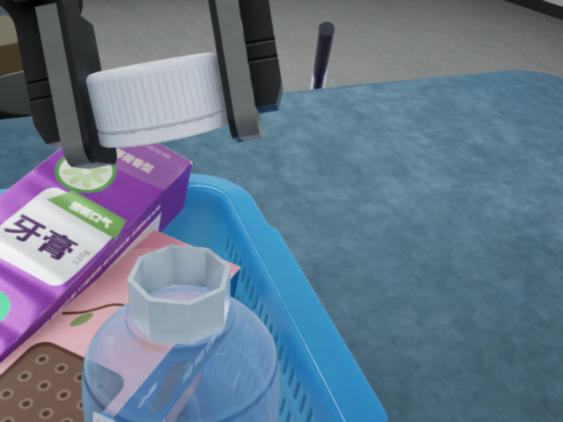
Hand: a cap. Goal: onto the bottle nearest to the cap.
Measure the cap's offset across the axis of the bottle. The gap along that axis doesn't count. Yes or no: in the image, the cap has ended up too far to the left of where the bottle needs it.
Yes

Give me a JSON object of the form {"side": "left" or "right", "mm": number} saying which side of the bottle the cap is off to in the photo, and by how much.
{"side": "left", "mm": 2.4}

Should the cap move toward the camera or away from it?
toward

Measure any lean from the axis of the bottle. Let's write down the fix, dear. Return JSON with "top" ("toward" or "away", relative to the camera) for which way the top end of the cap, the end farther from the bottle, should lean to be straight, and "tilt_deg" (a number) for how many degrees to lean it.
{"top": "toward", "tilt_deg": 17}

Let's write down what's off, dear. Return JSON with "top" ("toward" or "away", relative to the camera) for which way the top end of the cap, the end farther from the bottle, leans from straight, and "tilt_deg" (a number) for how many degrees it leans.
{"top": "away", "tilt_deg": 17}

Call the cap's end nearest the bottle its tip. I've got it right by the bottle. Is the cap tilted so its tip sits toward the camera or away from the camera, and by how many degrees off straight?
Tip toward the camera, 17°

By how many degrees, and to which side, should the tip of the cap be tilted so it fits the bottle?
11° to the left

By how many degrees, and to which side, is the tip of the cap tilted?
11° to the right
